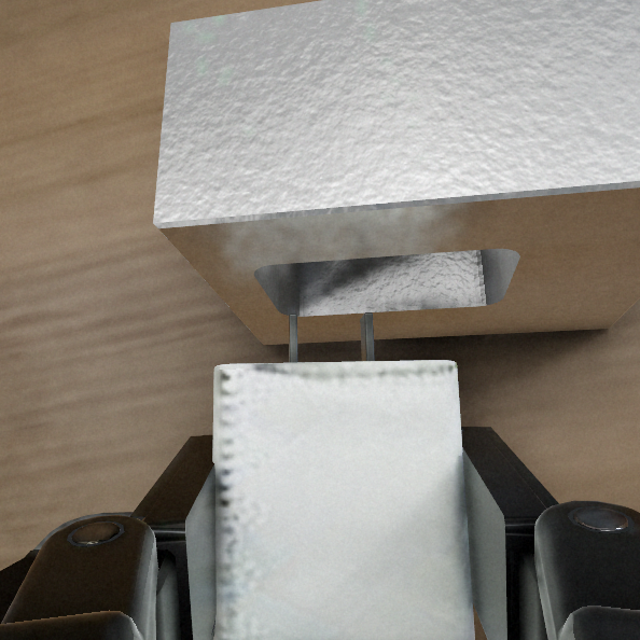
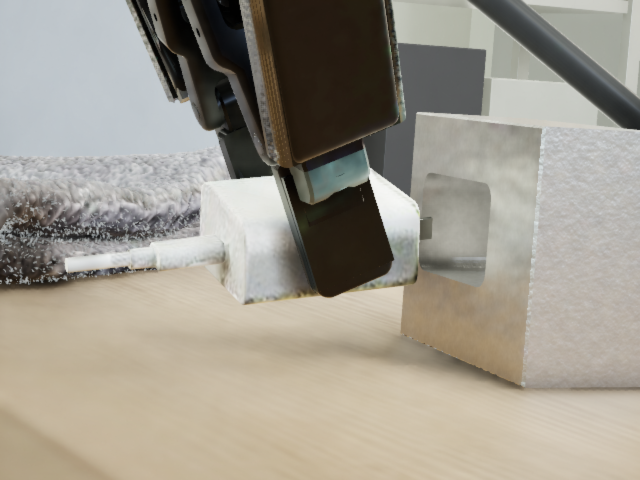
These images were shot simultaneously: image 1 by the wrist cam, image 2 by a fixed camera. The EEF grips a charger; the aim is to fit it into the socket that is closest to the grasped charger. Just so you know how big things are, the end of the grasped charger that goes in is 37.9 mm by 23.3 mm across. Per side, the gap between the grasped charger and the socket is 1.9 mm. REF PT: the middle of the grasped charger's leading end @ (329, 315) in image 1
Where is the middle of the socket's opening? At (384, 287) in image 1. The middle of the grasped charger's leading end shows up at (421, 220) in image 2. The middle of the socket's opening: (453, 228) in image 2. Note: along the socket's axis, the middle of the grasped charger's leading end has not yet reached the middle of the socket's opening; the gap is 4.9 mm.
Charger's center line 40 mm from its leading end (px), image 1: (337, 565)
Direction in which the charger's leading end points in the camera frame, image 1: [-0.02, -0.98, 0.21]
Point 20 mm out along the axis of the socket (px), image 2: (383, 226)
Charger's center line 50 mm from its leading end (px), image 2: (245, 239)
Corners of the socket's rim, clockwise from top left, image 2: (424, 171), (492, 184), (483, 290), (417, 268)
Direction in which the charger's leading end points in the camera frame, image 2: [0.94, -0.10, 0.33]
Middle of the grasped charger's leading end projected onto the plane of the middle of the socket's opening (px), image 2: (438, 220)
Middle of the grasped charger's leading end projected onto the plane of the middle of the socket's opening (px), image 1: (329, 289)

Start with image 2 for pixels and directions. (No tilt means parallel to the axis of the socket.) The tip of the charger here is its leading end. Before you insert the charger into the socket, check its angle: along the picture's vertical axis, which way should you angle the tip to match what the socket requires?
Down

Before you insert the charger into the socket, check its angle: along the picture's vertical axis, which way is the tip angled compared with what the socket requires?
Up

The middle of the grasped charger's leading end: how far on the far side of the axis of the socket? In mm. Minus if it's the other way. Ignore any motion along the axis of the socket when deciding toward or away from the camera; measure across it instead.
9.5

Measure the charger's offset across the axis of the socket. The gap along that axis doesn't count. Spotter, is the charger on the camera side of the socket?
No

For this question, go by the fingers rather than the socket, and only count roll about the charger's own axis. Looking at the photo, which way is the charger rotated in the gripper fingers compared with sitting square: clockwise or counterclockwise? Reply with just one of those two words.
clockwise

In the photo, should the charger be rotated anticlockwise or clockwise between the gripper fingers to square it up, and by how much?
It should be rotated 5° anticlockwise between the fingers.

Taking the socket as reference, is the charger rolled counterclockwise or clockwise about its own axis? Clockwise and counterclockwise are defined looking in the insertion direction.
Clockwise

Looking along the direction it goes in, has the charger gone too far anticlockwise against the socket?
No

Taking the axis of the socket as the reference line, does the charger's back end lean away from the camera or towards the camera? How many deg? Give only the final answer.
Away, 1°

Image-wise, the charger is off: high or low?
High

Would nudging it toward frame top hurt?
Yes
